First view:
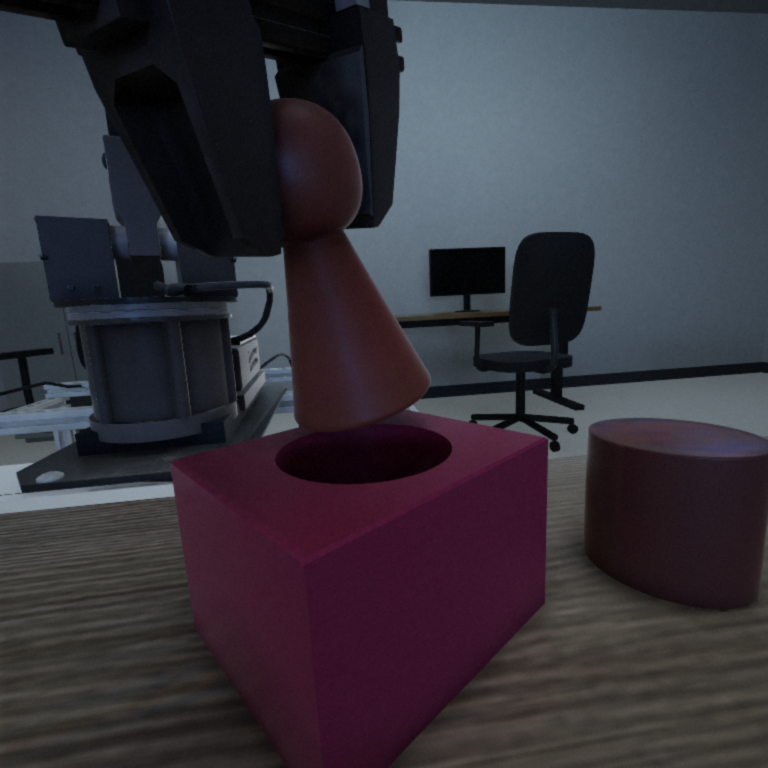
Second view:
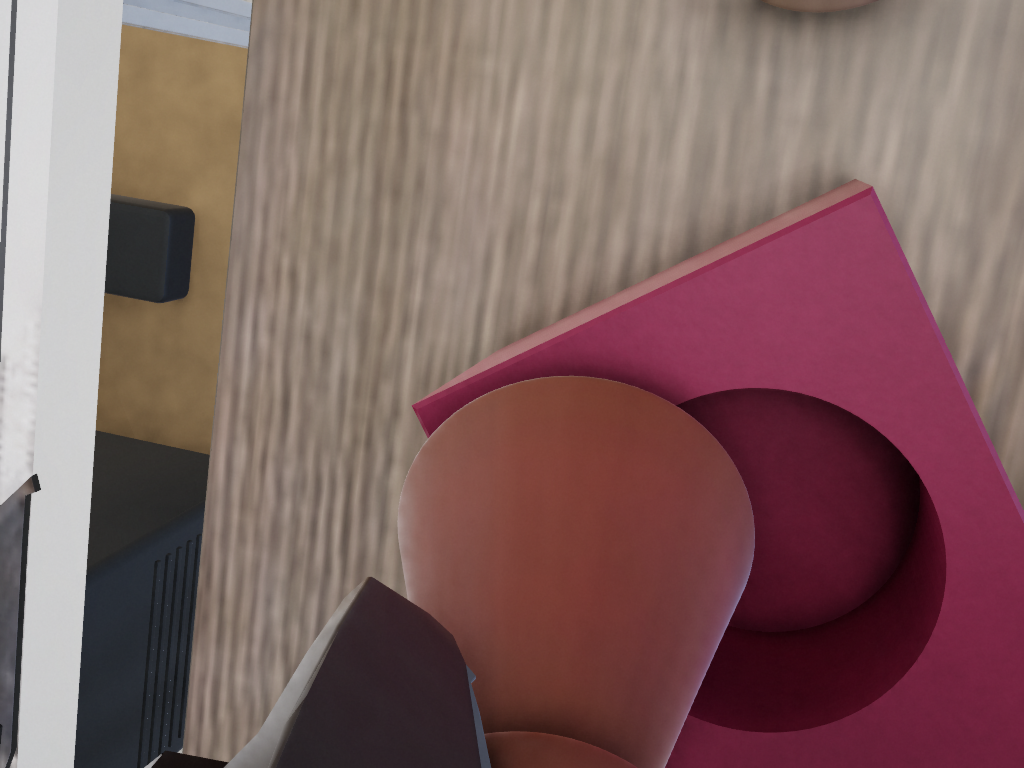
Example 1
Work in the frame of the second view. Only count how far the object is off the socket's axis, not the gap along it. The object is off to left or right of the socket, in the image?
Left
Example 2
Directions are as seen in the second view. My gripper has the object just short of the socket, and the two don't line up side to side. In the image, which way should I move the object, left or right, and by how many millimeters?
Right, 20.2 mm
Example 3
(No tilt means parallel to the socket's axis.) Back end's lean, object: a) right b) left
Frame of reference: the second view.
a
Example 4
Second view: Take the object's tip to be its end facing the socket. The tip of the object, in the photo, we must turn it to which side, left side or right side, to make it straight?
right
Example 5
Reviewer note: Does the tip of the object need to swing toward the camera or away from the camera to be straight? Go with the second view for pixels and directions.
The tip needs to swing 12° away from the camera.
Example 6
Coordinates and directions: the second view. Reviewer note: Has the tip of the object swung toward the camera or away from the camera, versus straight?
The tip has swung 12° toward the camera.
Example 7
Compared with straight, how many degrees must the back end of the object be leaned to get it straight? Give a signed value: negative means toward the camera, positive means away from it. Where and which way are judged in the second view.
-12°
